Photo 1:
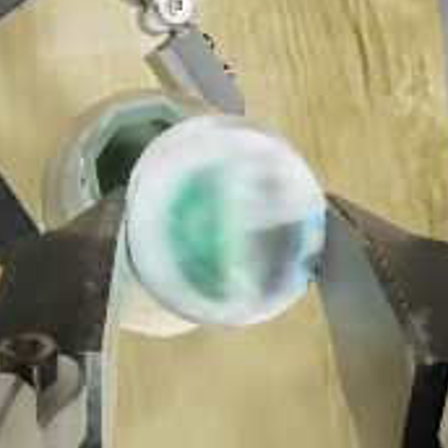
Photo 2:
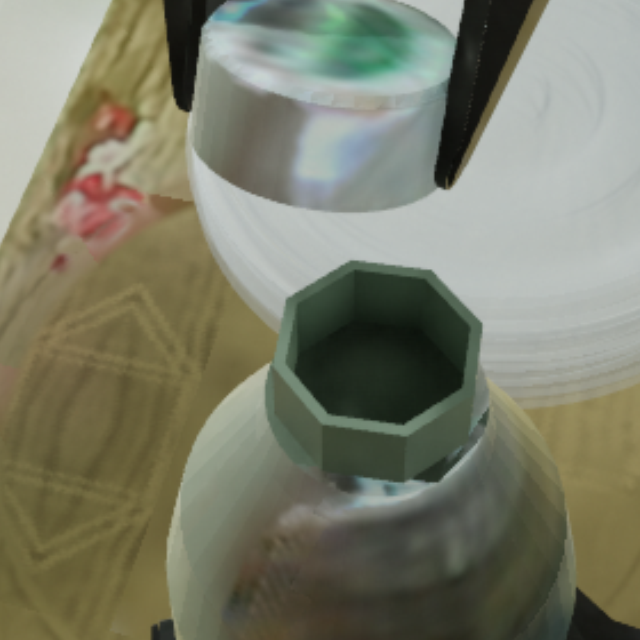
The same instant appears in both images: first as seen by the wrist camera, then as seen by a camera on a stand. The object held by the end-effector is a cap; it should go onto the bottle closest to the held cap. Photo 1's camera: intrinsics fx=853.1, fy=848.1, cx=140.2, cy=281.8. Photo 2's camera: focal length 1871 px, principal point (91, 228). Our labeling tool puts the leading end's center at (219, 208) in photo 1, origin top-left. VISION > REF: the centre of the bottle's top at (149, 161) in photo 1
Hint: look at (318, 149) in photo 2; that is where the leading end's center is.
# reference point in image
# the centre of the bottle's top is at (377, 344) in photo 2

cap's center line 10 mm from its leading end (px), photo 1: (223, 226)
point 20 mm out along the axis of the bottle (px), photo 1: (147, 136)
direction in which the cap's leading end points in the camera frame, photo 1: [0.02, -0.35, 0.93]
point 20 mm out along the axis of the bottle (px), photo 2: (381, 244)
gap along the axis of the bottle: 18.5 mm
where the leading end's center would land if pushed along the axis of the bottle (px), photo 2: (318, 245)
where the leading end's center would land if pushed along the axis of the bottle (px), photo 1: (212, 223)
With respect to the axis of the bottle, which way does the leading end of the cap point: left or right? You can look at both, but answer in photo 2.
left
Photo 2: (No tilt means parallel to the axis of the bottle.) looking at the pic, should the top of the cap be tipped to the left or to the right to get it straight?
left
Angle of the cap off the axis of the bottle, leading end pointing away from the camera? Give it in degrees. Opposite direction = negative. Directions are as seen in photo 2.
-23
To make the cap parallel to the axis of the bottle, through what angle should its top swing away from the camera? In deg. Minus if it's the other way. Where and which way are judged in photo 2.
-23
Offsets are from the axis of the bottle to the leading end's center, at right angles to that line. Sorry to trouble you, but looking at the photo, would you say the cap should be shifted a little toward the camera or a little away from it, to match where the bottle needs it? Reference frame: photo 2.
toward
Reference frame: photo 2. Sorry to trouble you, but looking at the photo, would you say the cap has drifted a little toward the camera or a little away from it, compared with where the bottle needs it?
away
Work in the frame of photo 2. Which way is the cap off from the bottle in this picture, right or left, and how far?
Left, 7.2 mm
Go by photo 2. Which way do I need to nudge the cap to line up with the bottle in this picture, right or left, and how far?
Right, 7.2 mm
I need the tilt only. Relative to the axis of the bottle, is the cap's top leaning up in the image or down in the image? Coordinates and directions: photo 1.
down
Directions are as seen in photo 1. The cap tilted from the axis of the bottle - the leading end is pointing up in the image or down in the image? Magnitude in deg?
24° up
